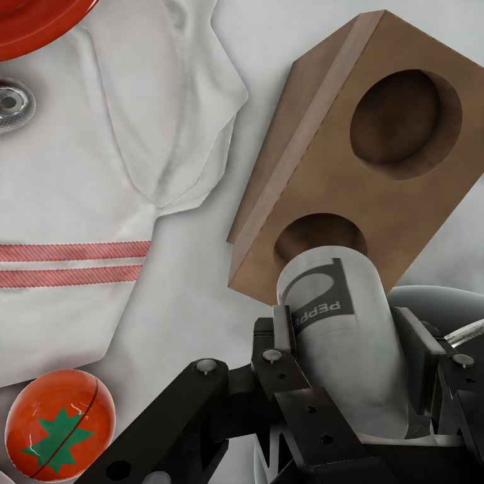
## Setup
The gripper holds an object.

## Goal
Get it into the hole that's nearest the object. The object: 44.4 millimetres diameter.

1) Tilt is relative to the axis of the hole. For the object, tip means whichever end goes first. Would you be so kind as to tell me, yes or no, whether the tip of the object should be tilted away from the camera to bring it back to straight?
Yes

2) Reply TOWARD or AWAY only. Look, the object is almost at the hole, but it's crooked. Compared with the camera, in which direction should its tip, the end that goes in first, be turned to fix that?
AWAY
